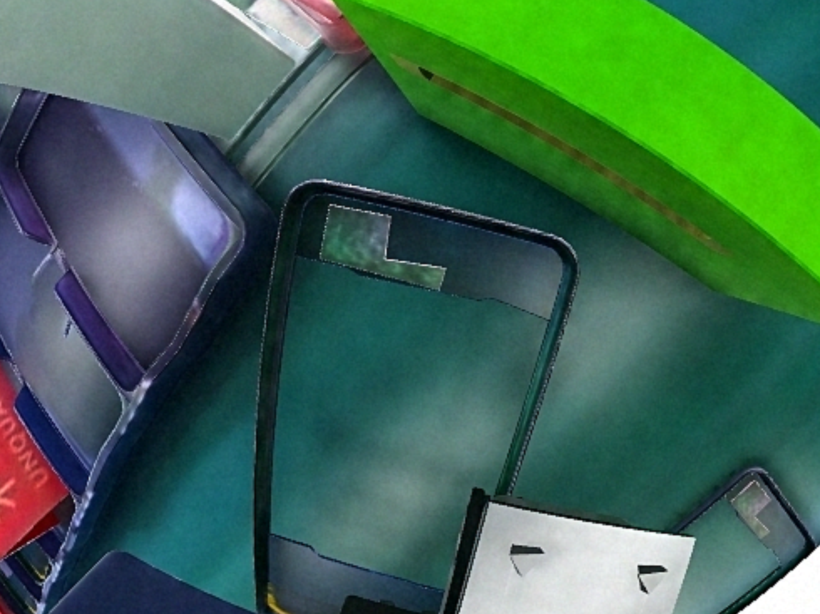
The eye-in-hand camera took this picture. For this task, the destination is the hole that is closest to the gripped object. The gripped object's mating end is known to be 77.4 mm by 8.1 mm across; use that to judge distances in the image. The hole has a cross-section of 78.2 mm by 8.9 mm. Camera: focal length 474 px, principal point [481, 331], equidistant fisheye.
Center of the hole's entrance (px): [566, 148]
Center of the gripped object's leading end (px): [435, 203]
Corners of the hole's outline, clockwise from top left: [416, 65], [711, 238], [697, 238], [423, 77]
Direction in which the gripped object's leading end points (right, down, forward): [0.24, -0.94, -0.24]
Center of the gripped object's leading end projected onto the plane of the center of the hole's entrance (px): [488, 113]
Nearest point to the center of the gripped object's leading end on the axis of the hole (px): [509, 246]

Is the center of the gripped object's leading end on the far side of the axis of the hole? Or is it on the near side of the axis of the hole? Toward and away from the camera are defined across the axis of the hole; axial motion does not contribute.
Far side

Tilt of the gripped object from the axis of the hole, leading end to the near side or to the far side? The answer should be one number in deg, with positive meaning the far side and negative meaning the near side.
-1

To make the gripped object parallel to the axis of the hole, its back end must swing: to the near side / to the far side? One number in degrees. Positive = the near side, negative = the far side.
1

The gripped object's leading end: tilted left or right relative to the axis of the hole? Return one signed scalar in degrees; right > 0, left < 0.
-16

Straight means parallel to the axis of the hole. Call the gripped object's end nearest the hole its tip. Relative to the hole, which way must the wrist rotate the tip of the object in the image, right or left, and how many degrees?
Right, 16 degrees

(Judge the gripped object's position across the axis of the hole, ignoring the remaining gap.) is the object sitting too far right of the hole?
no
